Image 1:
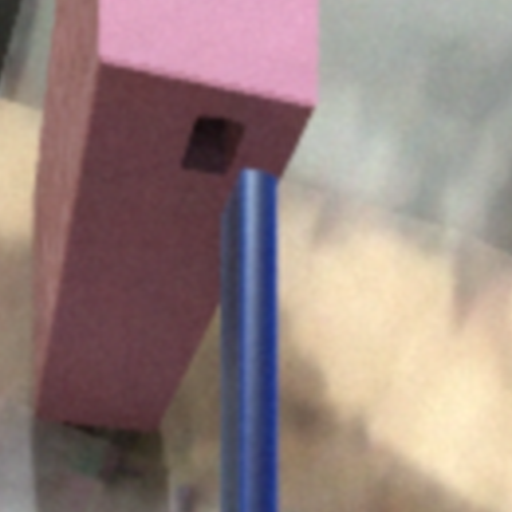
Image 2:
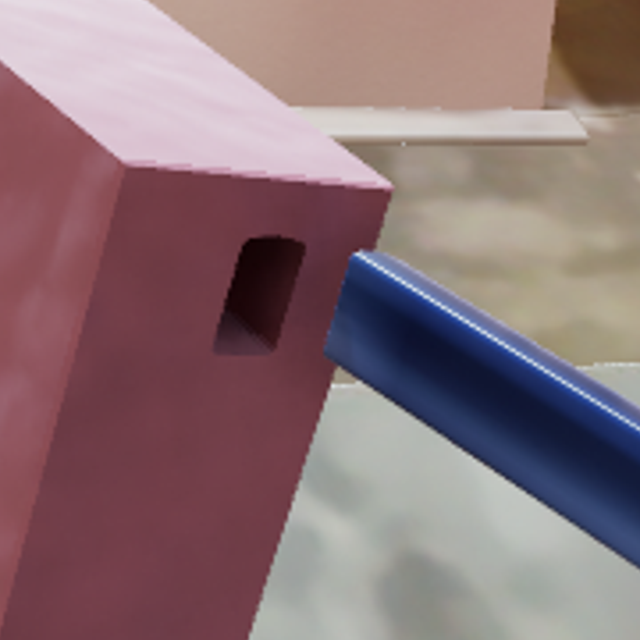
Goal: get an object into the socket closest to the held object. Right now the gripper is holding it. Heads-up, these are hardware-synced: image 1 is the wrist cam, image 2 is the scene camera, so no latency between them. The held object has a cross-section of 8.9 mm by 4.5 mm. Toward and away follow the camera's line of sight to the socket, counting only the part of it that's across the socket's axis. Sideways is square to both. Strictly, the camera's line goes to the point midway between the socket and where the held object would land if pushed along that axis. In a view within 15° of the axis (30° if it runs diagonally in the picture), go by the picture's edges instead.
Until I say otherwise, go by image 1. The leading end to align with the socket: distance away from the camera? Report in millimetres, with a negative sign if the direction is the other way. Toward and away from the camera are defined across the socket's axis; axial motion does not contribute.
2
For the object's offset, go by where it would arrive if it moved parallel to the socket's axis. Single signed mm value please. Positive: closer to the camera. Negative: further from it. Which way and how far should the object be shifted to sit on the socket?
-2
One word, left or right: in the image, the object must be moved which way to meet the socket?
left
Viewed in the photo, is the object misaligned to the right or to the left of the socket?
Right
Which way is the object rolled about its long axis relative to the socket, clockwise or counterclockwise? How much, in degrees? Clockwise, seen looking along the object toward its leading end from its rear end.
3° clockwise
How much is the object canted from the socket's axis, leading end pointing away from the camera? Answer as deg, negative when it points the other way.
6
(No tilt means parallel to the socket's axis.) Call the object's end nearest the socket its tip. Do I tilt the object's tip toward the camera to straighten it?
Yes.
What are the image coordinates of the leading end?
(249, 195)
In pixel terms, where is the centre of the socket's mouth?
(212, 146)
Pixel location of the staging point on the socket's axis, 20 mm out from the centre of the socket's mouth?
(212, 317)
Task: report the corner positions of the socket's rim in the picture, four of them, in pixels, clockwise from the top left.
(197, 112), (248, 122), (226, 176), (179, 168)
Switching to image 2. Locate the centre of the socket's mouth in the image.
(259, 296)
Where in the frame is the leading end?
(359, 305)
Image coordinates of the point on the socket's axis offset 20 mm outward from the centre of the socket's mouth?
(411, 423)
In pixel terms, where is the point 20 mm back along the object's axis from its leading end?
(521, 409)
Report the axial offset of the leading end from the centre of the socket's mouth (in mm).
7
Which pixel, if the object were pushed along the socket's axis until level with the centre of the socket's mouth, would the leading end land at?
(309, 264)
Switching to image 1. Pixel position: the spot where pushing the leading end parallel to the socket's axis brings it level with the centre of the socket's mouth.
(249, 136)
